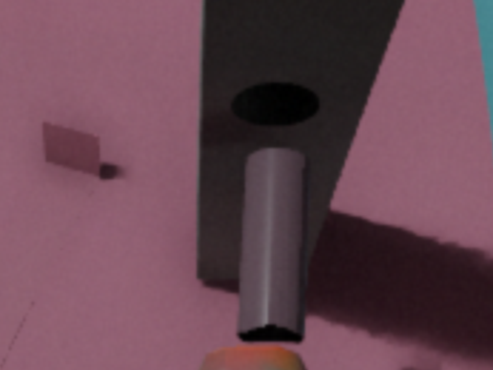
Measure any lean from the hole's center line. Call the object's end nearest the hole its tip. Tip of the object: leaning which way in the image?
Right
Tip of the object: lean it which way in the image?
Left
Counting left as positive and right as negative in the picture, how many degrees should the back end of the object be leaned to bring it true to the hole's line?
-2°
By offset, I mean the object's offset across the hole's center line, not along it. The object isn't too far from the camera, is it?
Yes, it is.
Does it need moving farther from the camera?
No.
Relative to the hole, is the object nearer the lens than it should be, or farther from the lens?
Farther
